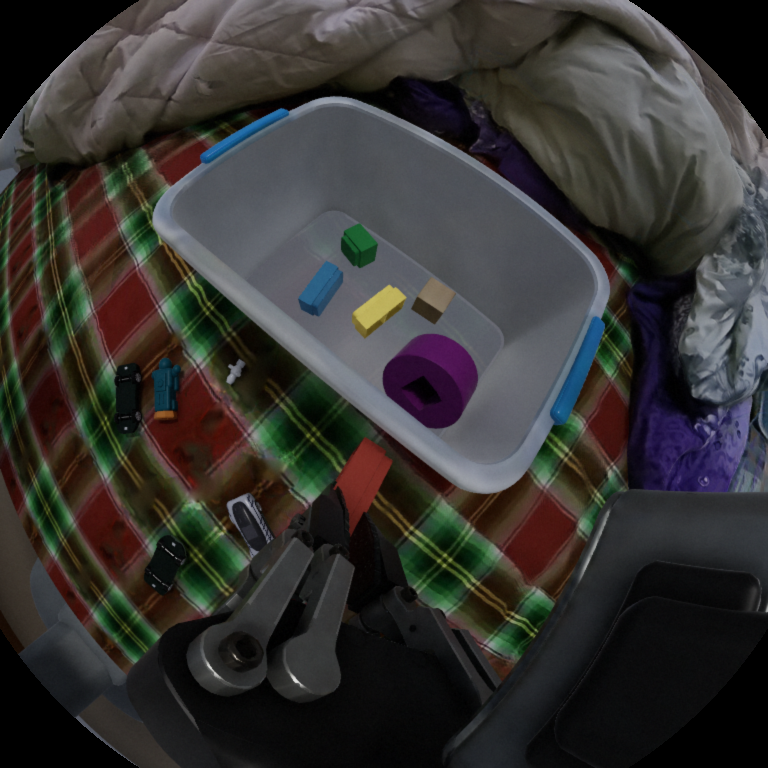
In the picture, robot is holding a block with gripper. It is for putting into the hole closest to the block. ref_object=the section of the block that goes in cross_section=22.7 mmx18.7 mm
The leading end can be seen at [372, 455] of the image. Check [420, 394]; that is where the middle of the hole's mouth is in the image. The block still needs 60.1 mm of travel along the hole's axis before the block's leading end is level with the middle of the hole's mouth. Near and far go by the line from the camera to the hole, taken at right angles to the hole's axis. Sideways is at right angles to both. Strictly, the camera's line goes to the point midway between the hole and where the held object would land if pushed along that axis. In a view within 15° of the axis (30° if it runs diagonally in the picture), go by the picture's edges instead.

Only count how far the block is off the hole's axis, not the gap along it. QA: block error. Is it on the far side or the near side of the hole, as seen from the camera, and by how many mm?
Near side, 4.0 mm
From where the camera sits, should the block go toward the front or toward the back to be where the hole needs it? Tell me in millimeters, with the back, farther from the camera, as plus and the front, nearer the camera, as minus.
+4.0 mm
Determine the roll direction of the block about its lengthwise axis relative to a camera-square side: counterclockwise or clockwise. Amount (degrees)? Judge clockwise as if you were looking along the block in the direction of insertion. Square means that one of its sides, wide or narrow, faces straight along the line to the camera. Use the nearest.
Clockwise, 7°
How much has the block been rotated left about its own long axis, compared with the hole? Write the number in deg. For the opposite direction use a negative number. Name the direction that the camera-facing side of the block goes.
17
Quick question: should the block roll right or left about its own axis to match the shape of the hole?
Right
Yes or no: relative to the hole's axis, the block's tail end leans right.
Yes
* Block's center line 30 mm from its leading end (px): [346, 501]
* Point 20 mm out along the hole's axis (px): [406, 413]
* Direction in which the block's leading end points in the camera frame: [0.40, -0.63, 0.66]
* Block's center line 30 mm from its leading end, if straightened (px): [339, 496]
